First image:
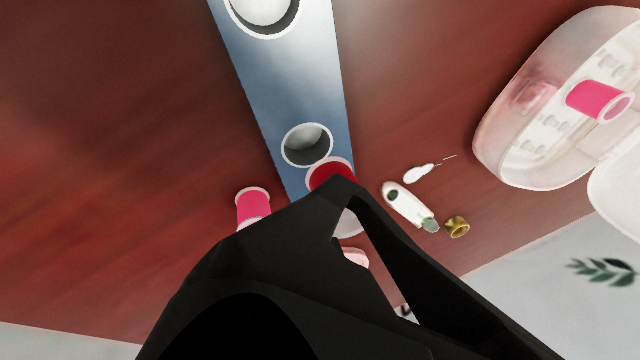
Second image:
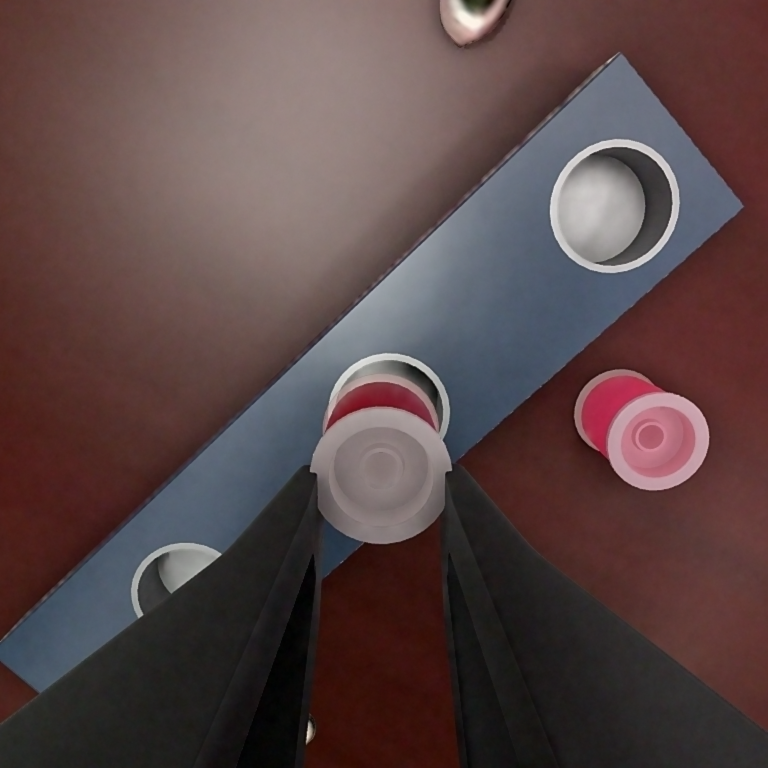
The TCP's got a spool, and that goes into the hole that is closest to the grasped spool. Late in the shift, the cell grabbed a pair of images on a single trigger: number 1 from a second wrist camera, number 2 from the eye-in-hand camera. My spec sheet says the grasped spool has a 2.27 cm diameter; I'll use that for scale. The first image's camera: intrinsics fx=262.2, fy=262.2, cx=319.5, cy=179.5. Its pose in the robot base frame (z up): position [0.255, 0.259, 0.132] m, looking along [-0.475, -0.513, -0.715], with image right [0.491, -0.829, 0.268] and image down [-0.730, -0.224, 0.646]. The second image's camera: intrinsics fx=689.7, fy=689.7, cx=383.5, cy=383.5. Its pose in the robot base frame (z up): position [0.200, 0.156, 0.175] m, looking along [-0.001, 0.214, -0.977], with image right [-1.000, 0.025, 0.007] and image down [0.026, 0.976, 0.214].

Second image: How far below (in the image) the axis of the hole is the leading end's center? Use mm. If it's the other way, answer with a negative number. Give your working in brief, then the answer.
Leading end at (380, 429), hole at (389, 413)
Gap along the axis ≈ 25.2 mm
Pushed straight in, it lands at (380, 398)
Its miss has a component of 14.4 px up in the image
Scale that way ≈ 4.16 px/mm
Offset = 14.4 / 4.16 = 3.5 mm
=> -3.5
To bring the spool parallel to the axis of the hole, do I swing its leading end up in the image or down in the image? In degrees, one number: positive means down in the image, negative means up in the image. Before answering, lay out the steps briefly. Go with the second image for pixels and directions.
Leading end at (380, 429)
20 mm back along its center line: (381, 462)
If it were straight, that would be at (381, 461)
The difference has a component of 0.2 px down in the image
At about 5.65 px/mm, that's 0.2 / 5.65 = 0.0 mm
Its rear end leans asin(0.0 / 20) = 0° that way
=> 0
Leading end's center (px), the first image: (328, 175)
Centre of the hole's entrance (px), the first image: (307, 146)
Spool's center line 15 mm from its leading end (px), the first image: (338, 198)
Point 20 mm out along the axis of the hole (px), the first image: (317, 169)
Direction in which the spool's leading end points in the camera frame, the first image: [-0.27, -0.65, 0.72]
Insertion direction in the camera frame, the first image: [-0.27, -0.65, 0.71]
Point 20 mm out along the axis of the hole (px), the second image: (390, 438)
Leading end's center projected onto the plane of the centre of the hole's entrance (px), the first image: (314, 145)
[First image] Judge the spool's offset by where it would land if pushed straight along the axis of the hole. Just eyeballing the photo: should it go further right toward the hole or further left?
It should go further left.
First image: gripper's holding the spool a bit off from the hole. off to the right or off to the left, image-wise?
to the right
